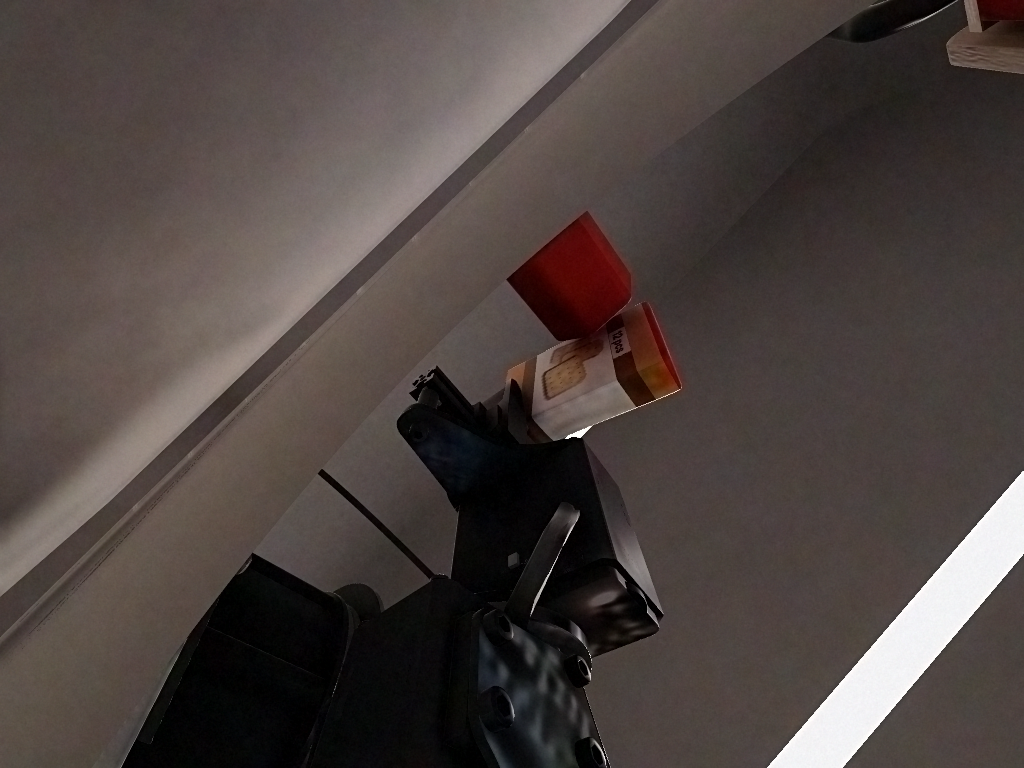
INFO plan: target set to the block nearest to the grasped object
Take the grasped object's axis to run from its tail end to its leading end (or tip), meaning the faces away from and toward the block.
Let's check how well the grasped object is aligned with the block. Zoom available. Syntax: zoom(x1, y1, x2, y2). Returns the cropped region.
zoom(410, 210, 720, 520)
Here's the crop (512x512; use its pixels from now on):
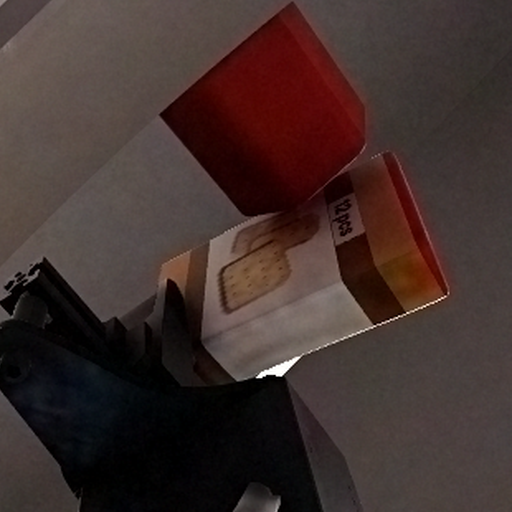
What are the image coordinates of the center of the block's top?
[305, 163]
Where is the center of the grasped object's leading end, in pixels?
[265, 254]
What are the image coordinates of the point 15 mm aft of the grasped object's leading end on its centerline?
[294, 296]
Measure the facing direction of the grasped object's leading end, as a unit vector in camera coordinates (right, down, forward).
[-0.56, -0.71, -0.42]
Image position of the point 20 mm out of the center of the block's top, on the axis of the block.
[344, 215]
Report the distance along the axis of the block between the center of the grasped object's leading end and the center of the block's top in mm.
5.2 mm
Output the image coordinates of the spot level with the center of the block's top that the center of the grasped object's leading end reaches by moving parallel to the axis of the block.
[254, 241]
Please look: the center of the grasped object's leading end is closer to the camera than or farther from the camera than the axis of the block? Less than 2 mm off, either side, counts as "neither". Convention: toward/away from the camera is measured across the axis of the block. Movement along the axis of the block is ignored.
closer
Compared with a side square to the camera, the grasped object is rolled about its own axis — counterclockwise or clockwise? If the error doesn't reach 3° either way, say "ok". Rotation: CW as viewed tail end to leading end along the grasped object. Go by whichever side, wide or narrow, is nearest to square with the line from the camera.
counterclockwise
